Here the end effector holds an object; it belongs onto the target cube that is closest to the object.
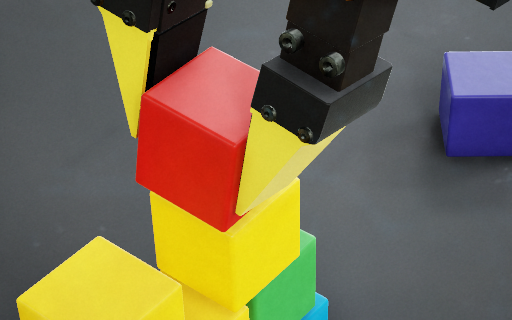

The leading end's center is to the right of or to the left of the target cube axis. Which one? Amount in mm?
3.4 mm left
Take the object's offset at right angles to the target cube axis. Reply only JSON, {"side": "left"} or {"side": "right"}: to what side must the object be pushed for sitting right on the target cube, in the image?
{"side": "right"}
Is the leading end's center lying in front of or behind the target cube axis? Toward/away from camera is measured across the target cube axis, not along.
in front
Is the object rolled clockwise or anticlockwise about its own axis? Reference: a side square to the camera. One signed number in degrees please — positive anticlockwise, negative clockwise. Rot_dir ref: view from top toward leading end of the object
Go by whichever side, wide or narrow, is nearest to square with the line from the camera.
-32
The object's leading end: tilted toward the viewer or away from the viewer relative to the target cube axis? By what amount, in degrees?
1° away
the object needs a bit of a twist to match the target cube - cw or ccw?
cw
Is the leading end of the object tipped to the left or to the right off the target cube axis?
left
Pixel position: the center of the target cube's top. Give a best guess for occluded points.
[224, 184]
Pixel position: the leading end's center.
[212, 180]
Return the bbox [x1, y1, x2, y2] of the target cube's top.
[146, 135, 302, 238]
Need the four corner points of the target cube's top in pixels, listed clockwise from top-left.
[146, 191], [218, 135], [302, 177], [231, 238]
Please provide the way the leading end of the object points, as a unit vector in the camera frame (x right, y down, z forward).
[-0.11, 0.76, 0.64]
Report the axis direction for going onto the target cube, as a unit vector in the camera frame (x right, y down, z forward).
[0.02, 0.76, 0.64]
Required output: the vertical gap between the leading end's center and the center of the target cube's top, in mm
5.5
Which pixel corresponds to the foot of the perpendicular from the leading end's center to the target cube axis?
[224, 169]
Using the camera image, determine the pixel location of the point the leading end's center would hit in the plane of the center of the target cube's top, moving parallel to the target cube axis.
[213, 195]
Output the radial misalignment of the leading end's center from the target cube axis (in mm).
5.6
